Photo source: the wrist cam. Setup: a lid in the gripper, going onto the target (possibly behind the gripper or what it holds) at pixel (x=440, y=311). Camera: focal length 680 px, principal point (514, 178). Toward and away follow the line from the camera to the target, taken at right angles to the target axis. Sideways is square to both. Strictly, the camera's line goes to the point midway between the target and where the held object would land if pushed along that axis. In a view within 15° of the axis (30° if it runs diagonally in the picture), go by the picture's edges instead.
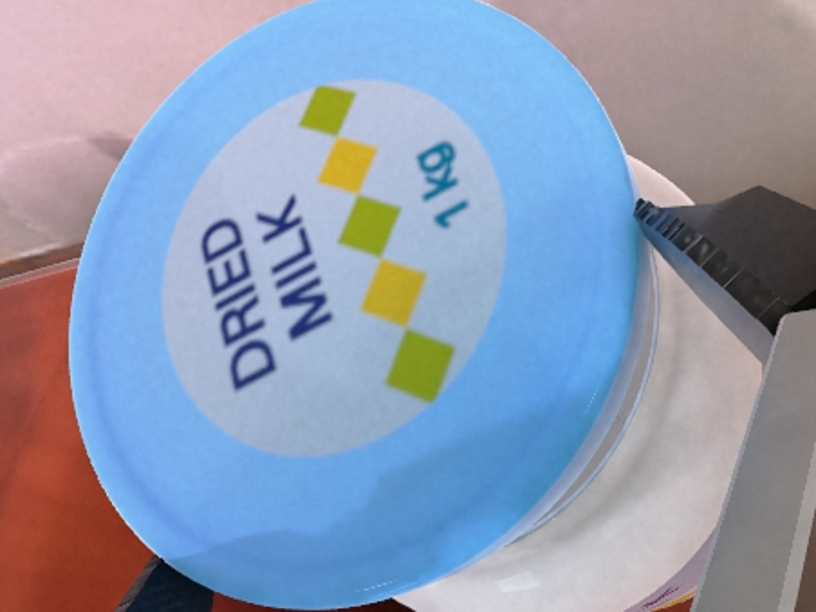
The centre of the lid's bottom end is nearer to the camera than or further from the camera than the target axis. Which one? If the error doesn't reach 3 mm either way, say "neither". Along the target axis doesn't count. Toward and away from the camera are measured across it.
neither

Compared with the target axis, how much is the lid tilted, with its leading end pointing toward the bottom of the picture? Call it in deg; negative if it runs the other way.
-3.0

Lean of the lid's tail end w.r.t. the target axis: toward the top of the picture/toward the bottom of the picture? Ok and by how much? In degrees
3.0° down

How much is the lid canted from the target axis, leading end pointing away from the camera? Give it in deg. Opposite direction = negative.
10.7

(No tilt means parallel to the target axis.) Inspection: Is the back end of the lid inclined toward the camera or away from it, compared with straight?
The back end is inclined 10.7° toward the camera.
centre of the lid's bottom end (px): (363, 268)
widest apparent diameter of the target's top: 470 px
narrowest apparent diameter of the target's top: 382 px
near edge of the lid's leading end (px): (617, 416)
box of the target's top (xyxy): [259, 119, 663, 568]
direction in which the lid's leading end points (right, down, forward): [0.28, 0.34, 0.90]
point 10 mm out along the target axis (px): (419, 298)

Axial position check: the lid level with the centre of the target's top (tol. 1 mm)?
no
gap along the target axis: 31.8 mm
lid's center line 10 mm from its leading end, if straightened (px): (334, 251)
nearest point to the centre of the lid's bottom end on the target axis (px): (366, 266)
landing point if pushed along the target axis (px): (438, 313)
